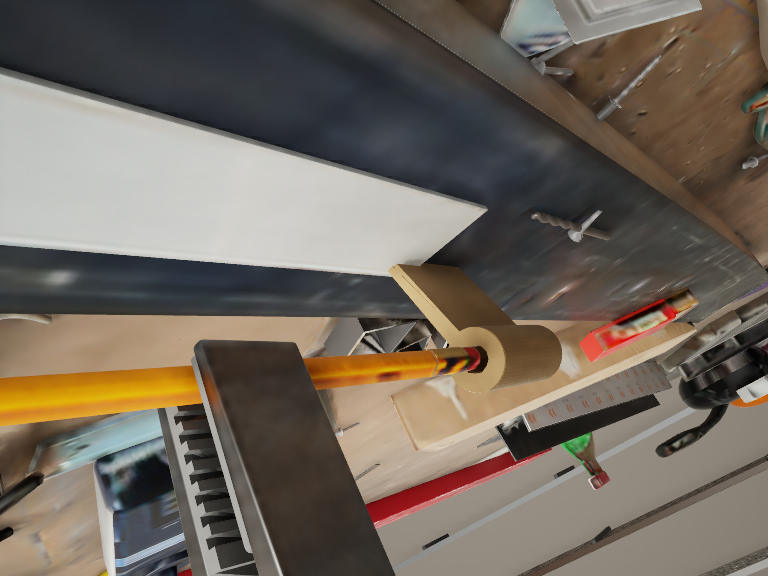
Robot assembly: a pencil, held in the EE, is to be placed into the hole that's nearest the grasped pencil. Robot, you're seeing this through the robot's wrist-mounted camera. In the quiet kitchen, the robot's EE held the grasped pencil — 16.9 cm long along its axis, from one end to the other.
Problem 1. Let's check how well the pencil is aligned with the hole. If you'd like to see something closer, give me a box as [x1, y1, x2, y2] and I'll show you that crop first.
[410, 300, 520, 410]
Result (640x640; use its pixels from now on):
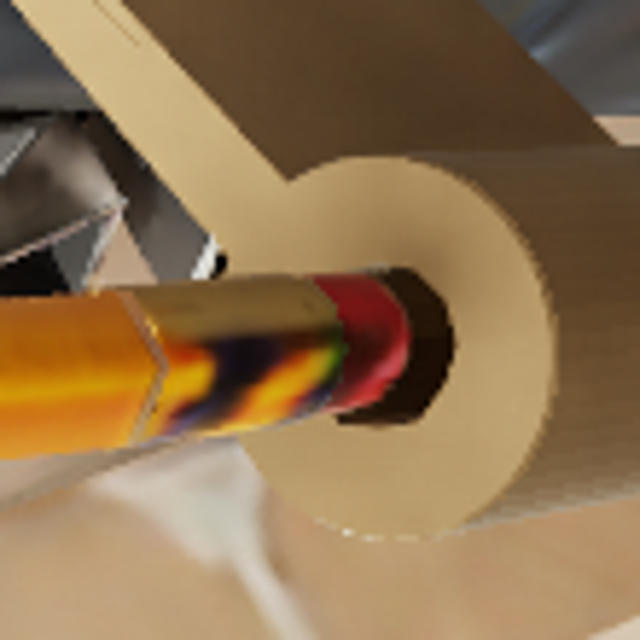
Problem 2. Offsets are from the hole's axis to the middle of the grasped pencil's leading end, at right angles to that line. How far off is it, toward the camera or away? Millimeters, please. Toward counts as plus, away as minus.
+0.8 mm
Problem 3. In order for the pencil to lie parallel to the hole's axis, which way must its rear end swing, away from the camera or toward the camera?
Toward
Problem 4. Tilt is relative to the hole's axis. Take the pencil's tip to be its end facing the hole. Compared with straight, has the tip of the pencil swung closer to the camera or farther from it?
closer
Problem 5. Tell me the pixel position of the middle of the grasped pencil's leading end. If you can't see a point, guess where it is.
(363, 339)
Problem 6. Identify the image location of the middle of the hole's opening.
(377, 347)
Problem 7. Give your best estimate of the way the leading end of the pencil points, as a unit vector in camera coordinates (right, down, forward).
[0.65, 0.03, 0.76]
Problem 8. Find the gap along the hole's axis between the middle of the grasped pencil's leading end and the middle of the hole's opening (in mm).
2.8 mm
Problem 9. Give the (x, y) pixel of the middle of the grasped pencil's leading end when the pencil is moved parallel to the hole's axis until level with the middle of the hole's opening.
(389, 337)
